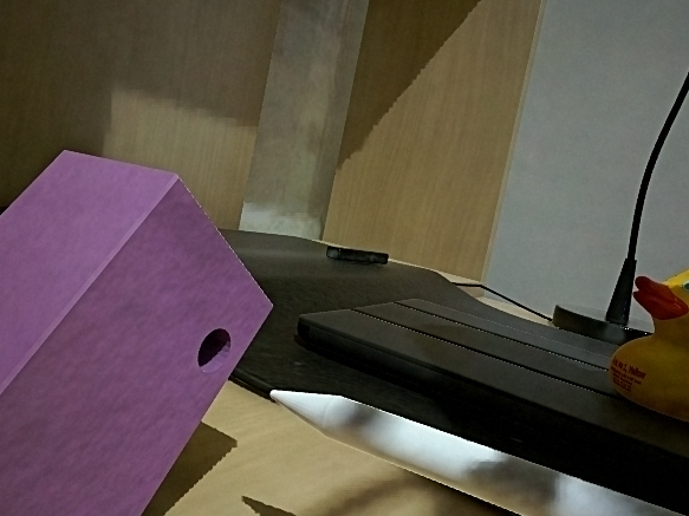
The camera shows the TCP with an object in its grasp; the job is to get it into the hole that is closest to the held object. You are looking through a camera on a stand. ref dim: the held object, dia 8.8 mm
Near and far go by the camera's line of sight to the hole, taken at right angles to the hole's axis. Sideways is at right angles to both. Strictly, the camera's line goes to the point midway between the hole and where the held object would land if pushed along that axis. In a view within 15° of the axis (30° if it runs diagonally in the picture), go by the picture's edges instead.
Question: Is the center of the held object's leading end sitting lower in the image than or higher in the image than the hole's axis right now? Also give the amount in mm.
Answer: lower, 4 mm

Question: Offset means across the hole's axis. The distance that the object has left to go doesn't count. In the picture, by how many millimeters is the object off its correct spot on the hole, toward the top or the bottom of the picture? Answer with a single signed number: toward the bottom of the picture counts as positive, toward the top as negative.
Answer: +4 mm

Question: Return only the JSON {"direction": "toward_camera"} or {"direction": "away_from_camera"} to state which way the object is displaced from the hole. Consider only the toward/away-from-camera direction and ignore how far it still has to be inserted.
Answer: {"direction": "away_from_camera"}

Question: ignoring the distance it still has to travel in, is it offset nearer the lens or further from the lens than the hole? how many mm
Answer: further from the lens, 6 mm
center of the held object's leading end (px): (271, 393)
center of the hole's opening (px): (214, 350)
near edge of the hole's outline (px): (201, 344)
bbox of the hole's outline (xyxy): [197, 328, 230, 372]
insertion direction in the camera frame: [-0.82, -0.20, 0.54]
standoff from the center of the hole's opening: 16 mm
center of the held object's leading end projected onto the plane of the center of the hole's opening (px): (221, 370)
